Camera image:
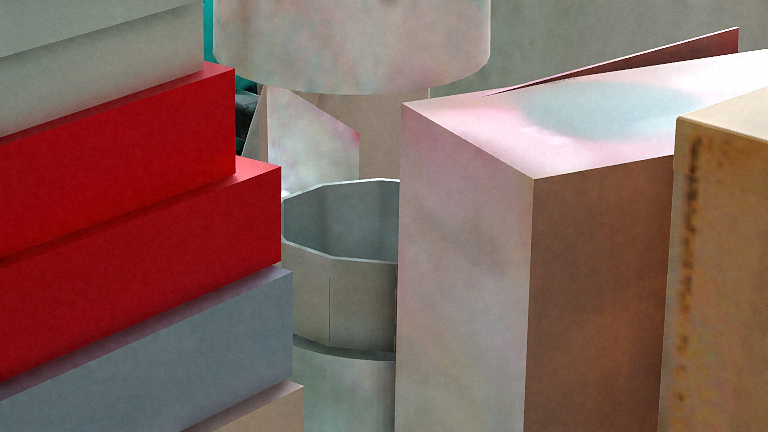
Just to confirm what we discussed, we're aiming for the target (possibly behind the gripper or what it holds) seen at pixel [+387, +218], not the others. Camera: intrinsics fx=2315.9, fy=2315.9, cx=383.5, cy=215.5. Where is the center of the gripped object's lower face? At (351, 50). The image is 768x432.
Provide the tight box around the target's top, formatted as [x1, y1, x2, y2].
[265, 178, 509, 263]
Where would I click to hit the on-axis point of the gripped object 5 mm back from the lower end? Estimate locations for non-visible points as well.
(351, 28)
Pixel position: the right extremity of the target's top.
(511, 220)
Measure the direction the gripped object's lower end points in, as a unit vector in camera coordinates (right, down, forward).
[-0.01, 0.93, 0.37]
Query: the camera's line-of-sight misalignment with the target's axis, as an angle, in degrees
69.8
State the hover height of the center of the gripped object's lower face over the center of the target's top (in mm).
34.8
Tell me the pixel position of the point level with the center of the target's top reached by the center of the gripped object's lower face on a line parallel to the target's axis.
(349, 197)
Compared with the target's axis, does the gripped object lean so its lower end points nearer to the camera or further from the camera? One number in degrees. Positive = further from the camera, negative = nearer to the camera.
1.7
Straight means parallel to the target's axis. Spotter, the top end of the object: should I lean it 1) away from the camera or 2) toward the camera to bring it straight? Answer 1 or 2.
1
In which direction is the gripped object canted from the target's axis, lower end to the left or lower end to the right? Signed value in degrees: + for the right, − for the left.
0.2
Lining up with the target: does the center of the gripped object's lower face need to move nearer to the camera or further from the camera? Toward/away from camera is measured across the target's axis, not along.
nearer
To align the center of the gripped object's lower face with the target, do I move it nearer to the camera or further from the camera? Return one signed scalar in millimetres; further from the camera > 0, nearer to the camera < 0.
-13.6
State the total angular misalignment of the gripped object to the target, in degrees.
1.7
